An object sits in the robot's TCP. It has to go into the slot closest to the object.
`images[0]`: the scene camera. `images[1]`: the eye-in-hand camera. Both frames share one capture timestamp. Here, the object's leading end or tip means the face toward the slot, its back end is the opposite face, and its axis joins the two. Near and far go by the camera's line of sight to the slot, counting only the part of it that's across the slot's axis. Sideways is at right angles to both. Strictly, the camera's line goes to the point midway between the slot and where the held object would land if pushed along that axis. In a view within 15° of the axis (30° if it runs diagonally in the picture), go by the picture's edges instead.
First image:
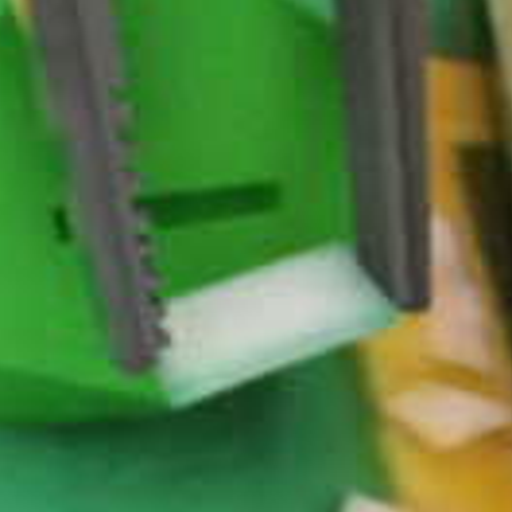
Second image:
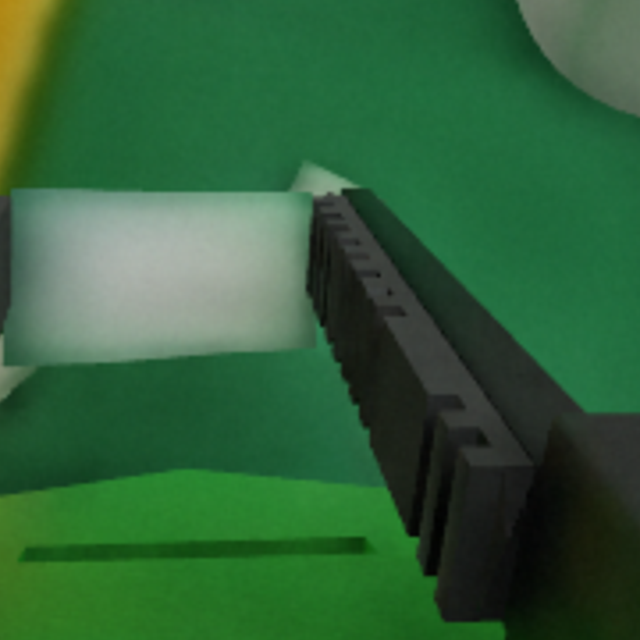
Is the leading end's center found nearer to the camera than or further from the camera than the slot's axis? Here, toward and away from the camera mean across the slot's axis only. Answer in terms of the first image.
Further
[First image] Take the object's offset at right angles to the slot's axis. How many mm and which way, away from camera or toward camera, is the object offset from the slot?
4 mm away from the camera.
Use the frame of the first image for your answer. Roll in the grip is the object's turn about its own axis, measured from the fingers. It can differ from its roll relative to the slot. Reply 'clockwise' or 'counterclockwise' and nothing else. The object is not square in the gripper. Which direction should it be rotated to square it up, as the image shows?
clockwise
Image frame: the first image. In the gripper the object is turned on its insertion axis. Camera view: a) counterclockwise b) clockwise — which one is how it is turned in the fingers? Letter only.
a
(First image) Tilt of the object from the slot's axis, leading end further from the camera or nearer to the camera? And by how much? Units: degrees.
Nearer, 1.4°
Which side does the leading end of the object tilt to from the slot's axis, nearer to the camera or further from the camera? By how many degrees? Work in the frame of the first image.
Nearer, 1.4°
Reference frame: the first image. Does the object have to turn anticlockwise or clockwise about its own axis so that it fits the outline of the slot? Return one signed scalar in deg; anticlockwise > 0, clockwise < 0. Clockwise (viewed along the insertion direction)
-9.4
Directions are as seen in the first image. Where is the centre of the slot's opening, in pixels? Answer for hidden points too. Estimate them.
(174, 209)
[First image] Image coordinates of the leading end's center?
(241, 280)
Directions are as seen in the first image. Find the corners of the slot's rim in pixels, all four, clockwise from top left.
(51, 208), (282, 179), (280, 211), (57, 243)
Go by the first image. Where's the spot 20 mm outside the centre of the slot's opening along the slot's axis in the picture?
(215, 267)
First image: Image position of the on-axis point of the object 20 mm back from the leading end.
(292, 353)
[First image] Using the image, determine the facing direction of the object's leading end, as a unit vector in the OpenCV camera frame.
[-0.47, -0.65, 0.60]
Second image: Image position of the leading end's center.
(163, 361)
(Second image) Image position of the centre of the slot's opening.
(197, 549)
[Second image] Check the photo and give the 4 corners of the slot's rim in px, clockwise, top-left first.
(25, 546), (364, 536), (378, 553), (15, 563)
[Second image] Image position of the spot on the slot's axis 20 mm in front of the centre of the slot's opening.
(195, 378)
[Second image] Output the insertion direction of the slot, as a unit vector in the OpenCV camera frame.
[0.01, 1.00, -0.03]
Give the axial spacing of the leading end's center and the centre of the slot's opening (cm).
2.2 cm
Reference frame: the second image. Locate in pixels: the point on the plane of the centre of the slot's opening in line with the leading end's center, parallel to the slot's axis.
(165, 545)
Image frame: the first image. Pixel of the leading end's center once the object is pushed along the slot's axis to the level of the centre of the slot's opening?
(195, 217)
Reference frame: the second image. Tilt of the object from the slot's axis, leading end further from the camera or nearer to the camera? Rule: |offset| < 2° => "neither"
neither
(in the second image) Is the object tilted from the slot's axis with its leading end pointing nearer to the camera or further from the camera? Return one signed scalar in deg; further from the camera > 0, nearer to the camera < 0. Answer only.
-1.4
